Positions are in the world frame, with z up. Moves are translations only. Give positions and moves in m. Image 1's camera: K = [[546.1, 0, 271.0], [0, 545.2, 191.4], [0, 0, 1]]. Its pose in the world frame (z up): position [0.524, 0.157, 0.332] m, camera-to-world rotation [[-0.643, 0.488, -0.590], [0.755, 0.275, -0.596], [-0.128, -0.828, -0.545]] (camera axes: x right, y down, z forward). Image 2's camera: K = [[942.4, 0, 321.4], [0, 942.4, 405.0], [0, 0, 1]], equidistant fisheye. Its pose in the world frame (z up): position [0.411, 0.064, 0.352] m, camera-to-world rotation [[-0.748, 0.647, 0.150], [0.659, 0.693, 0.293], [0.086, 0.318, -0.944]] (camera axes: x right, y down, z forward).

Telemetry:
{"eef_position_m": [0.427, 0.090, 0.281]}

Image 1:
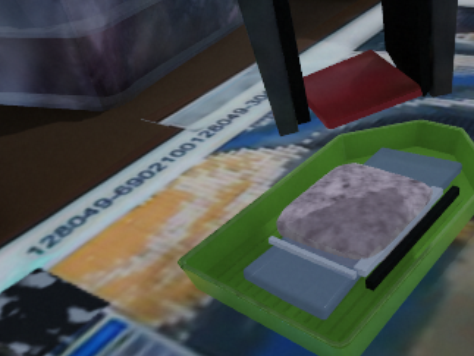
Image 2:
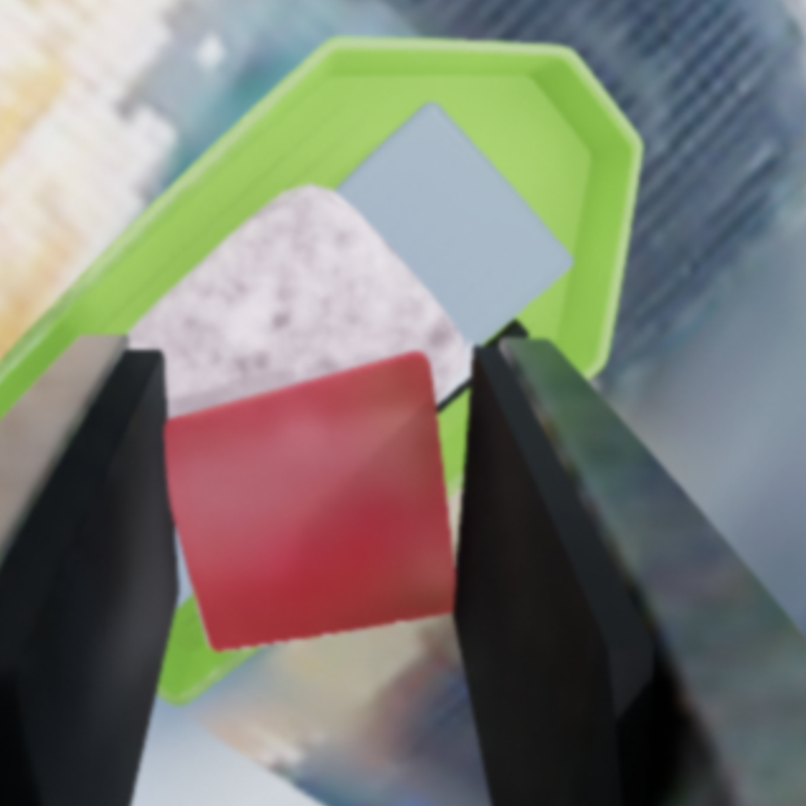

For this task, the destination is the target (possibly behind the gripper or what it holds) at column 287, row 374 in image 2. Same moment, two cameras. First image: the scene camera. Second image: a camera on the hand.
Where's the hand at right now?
[0.427, 0.090, 0.281]
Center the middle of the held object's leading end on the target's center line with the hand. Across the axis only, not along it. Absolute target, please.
[0.426, 0.088, 0.281]
